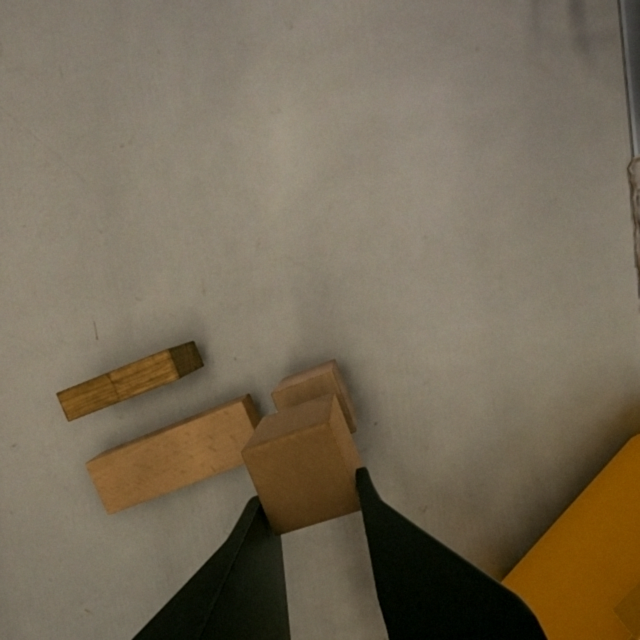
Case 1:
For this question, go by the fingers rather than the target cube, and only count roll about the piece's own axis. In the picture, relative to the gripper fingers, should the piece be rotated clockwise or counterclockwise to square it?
It should be rotated clockwise.
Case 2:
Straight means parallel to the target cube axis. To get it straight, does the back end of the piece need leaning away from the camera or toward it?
Toward the camera
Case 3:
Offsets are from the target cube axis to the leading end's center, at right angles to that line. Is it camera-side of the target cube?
No.
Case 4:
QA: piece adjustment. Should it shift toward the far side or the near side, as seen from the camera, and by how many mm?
Near side, 2.3 mm
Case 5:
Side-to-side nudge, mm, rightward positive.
-2.6 mm
